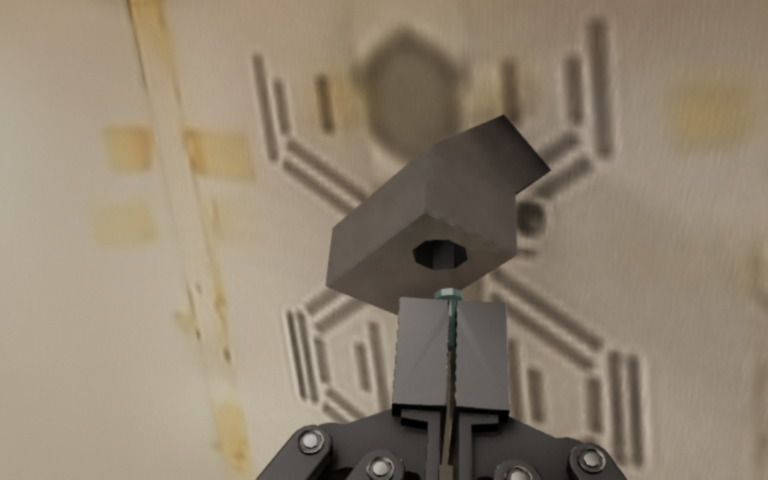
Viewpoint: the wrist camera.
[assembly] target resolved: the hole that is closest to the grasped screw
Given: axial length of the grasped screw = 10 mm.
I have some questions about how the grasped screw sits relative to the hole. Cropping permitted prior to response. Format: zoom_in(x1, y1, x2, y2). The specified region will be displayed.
zoom_in(360, 190, 560, 390)
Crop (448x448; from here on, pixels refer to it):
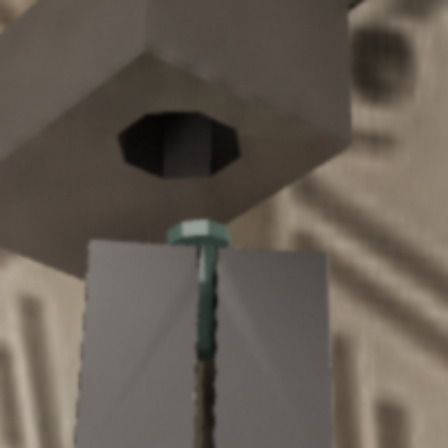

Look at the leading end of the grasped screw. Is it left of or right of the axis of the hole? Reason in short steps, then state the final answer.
Leading end at [198, 228], hole at [179, 146]
Gap along the axis ≈ 7.2 mm
Pushed straight in, it lands at [200, 148]
Its miss has a component of 21.0 px right
Scale that way ≈ 13.17 px/mm
Offset = 21.0 / 13.17 = 1.6 mm
So: Right

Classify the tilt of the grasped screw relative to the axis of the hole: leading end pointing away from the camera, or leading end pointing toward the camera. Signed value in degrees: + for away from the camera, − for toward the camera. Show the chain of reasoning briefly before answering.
Leading end at [198, 228]
10 mm back along its center line: [204, 355]
If it were straight, that would be at [194, 350]
The difference has a component of 5.5 px away from the camera
At about 6.48 px/mm, that's 5.5 / 6.48 = 0.8 mm
Its rear end leans asin(0.8 / 10) = 5° that way, so its leading end points toward the camera
So: -5

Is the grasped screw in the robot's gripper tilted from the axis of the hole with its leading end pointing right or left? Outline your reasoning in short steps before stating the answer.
Leading end at [198, 228]
10 mm back along its center line: [204, 355]
If it were straight, that would be at [194, 350]
The difference has a component of 9.6 px right
At about 14.13 px/mm, that's 9.6 / 14.13 = 0.7 mm
Its rear end leans asin(0.7 / 10) = 4° that way, so its leading end points left
So: Left

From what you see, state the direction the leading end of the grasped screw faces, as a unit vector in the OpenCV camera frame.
[0.00, -0.87, 0.50]

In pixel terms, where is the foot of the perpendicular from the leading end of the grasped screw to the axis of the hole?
[176, 226]
